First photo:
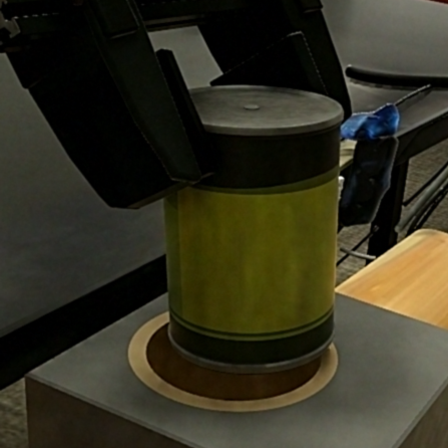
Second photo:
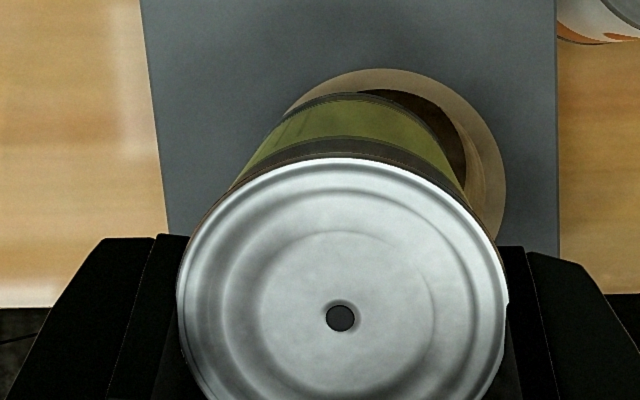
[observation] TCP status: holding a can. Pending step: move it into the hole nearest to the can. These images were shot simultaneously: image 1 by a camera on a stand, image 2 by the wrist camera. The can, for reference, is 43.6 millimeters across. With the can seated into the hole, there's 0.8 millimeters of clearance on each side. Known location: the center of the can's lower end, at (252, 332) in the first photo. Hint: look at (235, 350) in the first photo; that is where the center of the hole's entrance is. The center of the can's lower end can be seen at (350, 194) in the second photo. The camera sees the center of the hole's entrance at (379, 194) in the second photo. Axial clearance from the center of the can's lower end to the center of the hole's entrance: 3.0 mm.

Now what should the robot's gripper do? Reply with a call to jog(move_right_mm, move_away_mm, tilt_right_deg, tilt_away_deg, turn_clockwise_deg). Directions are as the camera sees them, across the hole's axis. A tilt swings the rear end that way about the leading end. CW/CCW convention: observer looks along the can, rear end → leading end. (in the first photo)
jog(-4.2, -4.8, 4, -2, 0)

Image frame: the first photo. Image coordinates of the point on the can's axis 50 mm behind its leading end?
(251, 149)

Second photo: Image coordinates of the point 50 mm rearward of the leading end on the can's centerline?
(342, 287)

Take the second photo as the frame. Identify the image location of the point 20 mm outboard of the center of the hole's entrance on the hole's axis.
(380, 215)

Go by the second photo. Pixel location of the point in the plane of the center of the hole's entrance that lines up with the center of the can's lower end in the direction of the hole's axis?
(350, 191)

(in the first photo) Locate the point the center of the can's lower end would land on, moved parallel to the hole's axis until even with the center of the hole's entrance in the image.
(252, 342)

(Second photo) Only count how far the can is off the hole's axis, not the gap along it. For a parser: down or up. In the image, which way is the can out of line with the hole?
up

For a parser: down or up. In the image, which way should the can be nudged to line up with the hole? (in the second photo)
down

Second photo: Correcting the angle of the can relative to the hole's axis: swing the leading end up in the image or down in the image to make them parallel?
down
